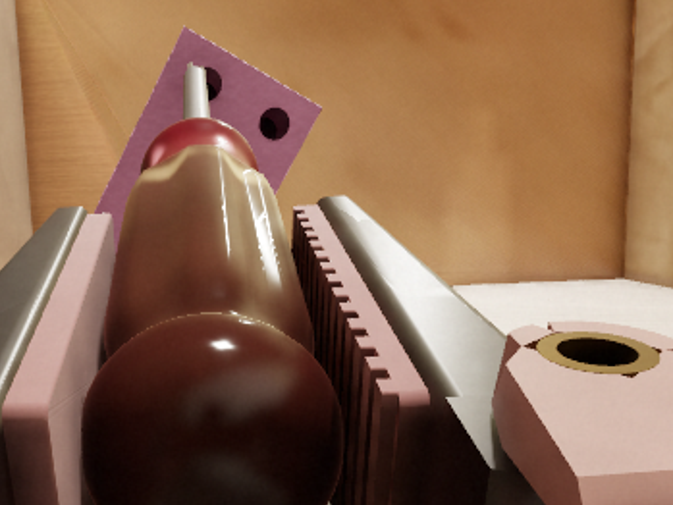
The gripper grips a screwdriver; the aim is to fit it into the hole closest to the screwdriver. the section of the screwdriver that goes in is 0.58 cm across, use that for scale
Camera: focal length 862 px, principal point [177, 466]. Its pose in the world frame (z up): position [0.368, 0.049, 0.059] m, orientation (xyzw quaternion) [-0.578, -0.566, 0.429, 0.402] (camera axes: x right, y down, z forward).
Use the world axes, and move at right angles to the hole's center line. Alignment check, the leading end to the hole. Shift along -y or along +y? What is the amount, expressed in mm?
+y, 3.5 mm

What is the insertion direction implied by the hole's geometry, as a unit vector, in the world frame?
[-1.00, 0.00, 0.00]

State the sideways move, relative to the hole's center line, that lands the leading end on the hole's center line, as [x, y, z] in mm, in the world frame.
[0.0, 3.5, -1.7]

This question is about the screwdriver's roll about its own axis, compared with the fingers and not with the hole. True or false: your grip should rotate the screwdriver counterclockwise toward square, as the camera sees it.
True

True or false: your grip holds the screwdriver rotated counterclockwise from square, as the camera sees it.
False

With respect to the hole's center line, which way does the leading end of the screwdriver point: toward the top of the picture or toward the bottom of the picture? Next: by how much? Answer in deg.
up, 16 degrees

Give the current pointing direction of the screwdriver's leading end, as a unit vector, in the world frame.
[-0.96, 0.01, 0.27]

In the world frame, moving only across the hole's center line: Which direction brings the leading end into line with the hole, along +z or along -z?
-z

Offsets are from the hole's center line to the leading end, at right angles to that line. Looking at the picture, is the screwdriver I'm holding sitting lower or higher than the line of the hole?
higher

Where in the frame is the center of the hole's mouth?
[206, 84]

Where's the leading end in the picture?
[194, 71]

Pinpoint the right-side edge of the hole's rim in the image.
[222, 84]

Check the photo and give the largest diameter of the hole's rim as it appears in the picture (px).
34 px

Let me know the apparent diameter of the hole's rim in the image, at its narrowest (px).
31 px

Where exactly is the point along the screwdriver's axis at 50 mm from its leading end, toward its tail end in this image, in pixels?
[196, 111]

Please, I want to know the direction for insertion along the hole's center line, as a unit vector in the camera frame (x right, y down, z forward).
[0.01, -0.31, 0.95]

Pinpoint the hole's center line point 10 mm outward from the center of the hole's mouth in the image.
[207, 80]

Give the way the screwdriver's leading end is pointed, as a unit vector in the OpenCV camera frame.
[0.01, -0.56, 0.83]

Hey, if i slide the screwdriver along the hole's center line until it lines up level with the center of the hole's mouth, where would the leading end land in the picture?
[193, 78]
